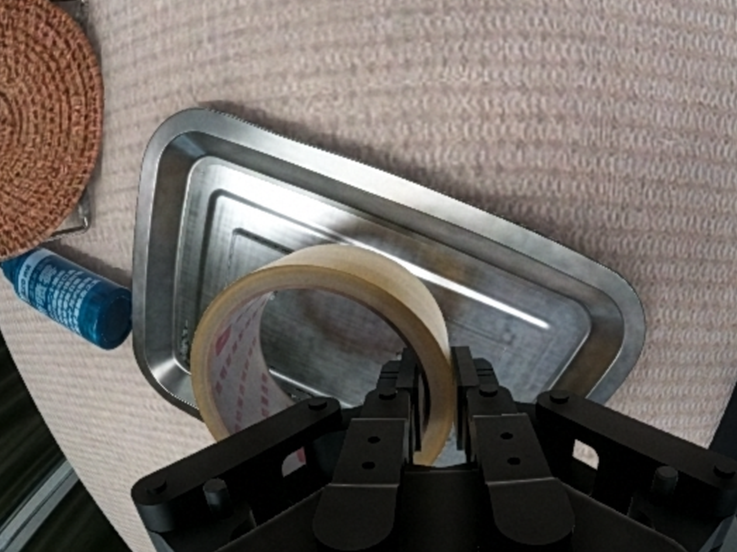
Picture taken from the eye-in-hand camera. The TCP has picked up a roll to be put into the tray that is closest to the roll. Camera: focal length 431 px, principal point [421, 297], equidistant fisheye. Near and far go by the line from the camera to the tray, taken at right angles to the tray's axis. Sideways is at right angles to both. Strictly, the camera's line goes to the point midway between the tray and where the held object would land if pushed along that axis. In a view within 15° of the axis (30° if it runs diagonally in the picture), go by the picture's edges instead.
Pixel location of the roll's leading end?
[341, 345]
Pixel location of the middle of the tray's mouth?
[336, 359]
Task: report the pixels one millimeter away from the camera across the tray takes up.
1.6
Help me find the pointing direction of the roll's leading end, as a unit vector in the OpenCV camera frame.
[0.01, -0.24, 0.97]
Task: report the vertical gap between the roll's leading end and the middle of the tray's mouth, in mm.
12
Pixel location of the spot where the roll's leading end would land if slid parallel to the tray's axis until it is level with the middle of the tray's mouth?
[349, 332]
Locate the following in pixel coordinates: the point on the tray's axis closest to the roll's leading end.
[328, 373]
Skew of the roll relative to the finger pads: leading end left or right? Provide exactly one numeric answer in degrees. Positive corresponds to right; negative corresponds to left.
-0.2
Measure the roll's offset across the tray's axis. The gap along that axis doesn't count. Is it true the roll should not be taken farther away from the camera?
No
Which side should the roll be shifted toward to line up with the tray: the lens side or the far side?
the far side
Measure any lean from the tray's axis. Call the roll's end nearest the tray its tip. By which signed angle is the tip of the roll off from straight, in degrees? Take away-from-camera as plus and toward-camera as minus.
+13.6°
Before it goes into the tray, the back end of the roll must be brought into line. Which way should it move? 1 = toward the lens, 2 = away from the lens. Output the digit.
2
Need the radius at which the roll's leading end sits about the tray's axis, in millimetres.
18
